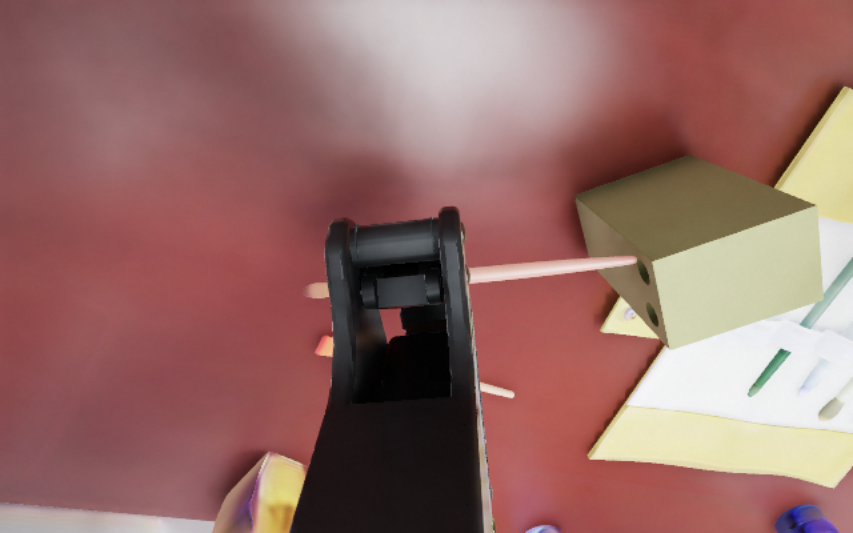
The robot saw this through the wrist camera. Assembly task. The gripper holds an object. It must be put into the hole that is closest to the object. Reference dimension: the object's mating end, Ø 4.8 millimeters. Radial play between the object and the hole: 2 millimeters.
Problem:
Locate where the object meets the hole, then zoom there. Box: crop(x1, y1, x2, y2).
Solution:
crop(520, 170, 660, 310)
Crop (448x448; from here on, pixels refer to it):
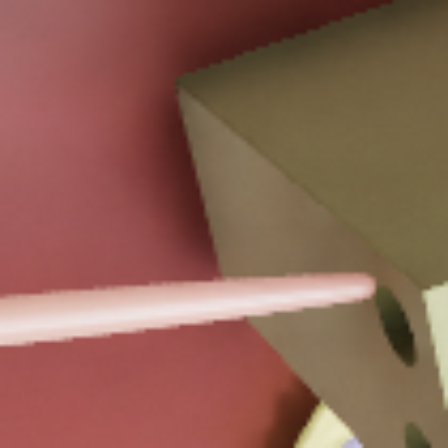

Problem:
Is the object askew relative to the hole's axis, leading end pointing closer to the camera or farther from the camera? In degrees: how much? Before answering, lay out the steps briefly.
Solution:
If it were straight, the object would be seen about 74° from end-on
It's seen about 75° from end-on
Its tail end leans 75 - 74 = 1° farther from the camera, so its leading end points closer to the camera
Answer: 1 degree closer

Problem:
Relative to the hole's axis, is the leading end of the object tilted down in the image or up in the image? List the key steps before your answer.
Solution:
Leading end at [371, 285]
30 mm back along its center line: [65, 315]
If it were straight, that would be at [81, 384]
The difference has a component of 70.5 px up in the image
At about 10.05 px/mm, that's 70.5 / 10.05 = 7.0 mm
Its tail end leans asin(7.0 / 30) = 13° that way, so its leading end points down in the image
Answer: down

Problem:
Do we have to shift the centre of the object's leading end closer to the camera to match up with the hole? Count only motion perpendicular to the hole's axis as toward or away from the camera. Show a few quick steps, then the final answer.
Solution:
Leading end at [371, 285], hole at [395, 325]
Gap along the axis ≈ 1.4 mm
Pushed straight in, it lands at [385, 280]
Its miss has a component of 6.7 px closer to the camera
Scale that way ≈ 3.01 px/mm
Offset = 6.7 / 3.01 = 2.2 mm
Answer: no

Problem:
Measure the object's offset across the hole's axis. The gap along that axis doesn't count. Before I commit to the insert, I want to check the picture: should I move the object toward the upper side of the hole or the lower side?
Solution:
Move it toward the lower side in the picture.

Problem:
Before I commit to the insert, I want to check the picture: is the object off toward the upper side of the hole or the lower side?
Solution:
It's off toward the upper side in the picture.
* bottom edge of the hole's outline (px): [412, 367]
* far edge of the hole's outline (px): [383, 328]
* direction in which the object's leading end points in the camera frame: [0.99, -0.10, -0.09]
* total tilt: 14 degrees
